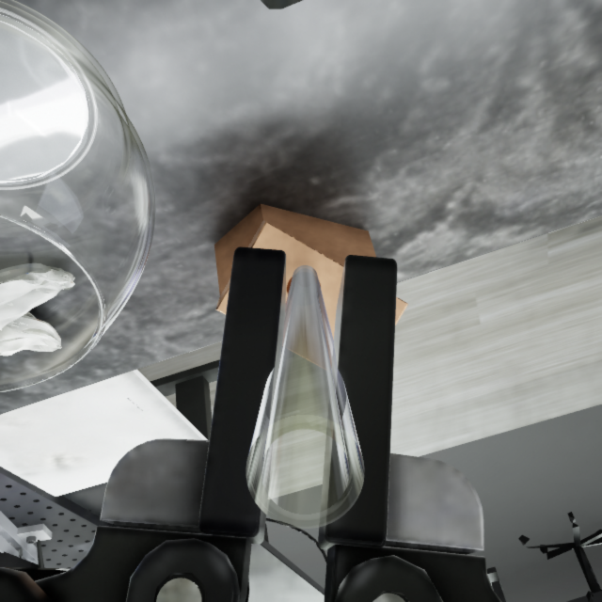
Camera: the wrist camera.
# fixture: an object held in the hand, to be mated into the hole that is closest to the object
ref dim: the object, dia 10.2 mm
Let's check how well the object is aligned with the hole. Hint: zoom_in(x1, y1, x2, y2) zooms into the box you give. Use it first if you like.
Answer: zoom_in(260, 220, 360, 320)
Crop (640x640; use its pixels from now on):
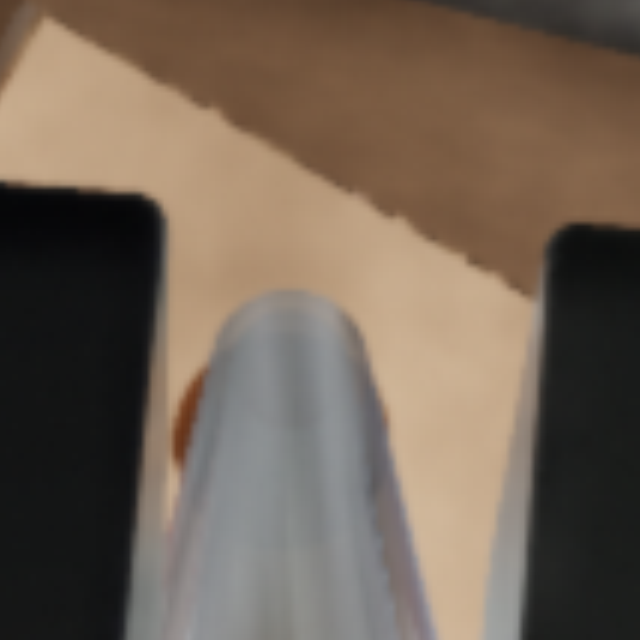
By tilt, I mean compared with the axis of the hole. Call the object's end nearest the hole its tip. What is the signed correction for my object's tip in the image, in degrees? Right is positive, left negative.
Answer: -5°
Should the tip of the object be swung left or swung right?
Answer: It should be swung left.
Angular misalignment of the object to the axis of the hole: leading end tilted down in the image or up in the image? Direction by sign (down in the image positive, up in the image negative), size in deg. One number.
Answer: +1
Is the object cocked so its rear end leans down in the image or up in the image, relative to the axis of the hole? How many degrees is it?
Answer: Up, 1°
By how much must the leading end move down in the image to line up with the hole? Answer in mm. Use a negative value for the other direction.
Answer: +4.6
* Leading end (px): [289, 369]
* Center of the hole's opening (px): [282, 442]
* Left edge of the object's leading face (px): [209, 369]
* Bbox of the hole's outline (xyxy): [173, 332, 390, 551]
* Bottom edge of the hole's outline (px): [282, 551]
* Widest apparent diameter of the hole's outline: 220 px
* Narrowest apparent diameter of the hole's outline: 216 px
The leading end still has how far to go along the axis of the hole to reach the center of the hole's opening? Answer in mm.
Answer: Hard to tell from nearly end-on: roughly 0 to 22 mm. A side view would help.
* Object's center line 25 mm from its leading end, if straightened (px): [327, 413]
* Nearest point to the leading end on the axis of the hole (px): [283, 443]
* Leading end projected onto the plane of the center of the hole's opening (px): [288, 368]
